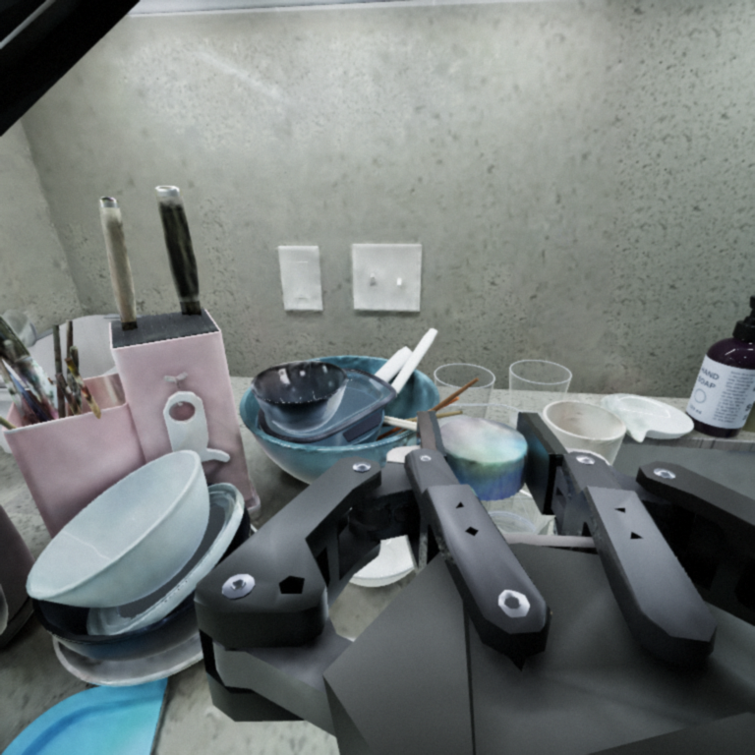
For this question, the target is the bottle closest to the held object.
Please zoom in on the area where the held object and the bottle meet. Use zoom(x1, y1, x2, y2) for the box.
zoom(340, 340, 620, 620)
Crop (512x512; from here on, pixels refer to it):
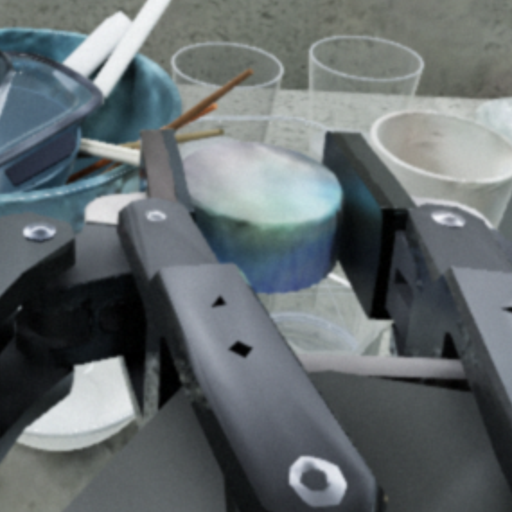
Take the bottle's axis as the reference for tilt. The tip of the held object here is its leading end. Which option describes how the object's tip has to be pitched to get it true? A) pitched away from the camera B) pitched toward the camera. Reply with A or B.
A
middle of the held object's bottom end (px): (252, 242)
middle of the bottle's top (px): (313, 308)
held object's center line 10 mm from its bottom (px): (256, 200)
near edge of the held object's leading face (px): (241, 292)
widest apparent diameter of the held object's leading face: 169 px
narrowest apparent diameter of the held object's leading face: 94 px
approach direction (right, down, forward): [0.01, 0.90, 0.43]
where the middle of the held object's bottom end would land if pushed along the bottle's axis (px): (244, 305)
